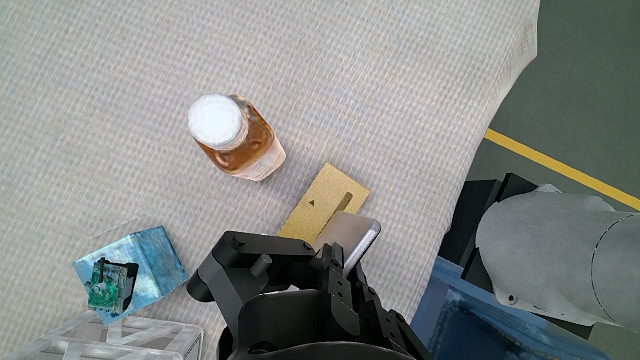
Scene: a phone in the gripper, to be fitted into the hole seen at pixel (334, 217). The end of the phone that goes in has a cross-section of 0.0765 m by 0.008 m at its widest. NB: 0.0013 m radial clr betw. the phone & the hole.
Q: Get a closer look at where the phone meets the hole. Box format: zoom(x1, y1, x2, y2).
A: zoom(230, 160, 390, 320)
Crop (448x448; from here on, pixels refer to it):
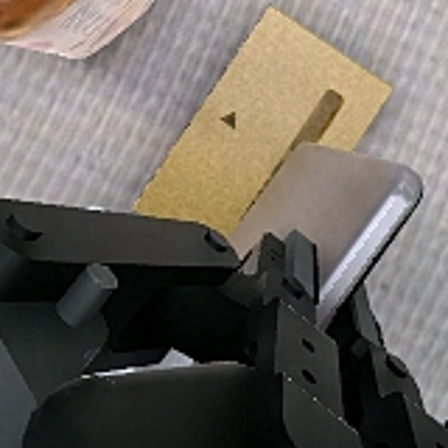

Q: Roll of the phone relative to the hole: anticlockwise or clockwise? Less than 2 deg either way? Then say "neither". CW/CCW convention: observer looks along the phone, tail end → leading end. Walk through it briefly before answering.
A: Across its leading end, its midline runs from [207, 277] to [302, 151]
Matched to the hole, that would run from [212, 280] to [298, 148]
So it's rolled about 4° clockwise
Answer: clockwise

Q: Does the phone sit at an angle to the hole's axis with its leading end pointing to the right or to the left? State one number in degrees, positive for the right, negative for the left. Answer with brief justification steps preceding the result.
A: Leading end at [255, 213]
50 mm back along its center line: [267, 231]
If it were straight, that would be at [264, 237]
The difference has a component of 3.3 px to the right
At about 2.69 px/mm, that's 3.3 / 2.69 = 1.2 mm
Its tail end leans asin(1.2 / 50) = 1° that way, so its leading end points to the left
Answer: -1

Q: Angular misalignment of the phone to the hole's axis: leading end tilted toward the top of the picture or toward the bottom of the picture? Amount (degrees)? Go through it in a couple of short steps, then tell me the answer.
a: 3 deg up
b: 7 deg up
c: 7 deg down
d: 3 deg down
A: Leading end at [255, 213]
50 mm back along its center line: [267, 231]
If it were straight, that would be at [264, 237]
The difference has a component of 6.0 px toward the top of the picture
At about 2.72 px/mm, that's 6.0 / 2.72 = 2.2 mm
Its tail end leans asin(2.2 / 50) = 3° that way, so its leading end points toward the bottom of the picture
Answer: d

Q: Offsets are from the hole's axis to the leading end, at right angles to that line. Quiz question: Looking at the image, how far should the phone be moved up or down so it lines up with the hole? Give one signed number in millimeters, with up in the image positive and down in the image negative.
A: +19.9 mm

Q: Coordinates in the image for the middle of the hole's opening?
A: [292, 161]

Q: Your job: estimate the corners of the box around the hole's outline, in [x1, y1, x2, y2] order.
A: [236, 86, 346, 237]

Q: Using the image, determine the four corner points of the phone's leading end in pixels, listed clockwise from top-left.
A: [296, 146], [309, 156], [214, 283], [201, 272]

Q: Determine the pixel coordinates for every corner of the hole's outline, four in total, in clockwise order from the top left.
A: [328, 86], [346, 99], [255, 237], [236, 225]

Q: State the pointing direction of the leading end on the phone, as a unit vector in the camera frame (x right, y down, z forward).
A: [-0.08, 0.08, 0.99]

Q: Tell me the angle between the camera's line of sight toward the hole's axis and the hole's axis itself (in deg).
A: 9

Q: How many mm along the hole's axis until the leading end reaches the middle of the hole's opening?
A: Hard to tell from nearly end-on: probably 0 to 35 mm. A look from the side would settle it.

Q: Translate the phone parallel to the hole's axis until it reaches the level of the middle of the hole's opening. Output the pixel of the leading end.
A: [252, 203]
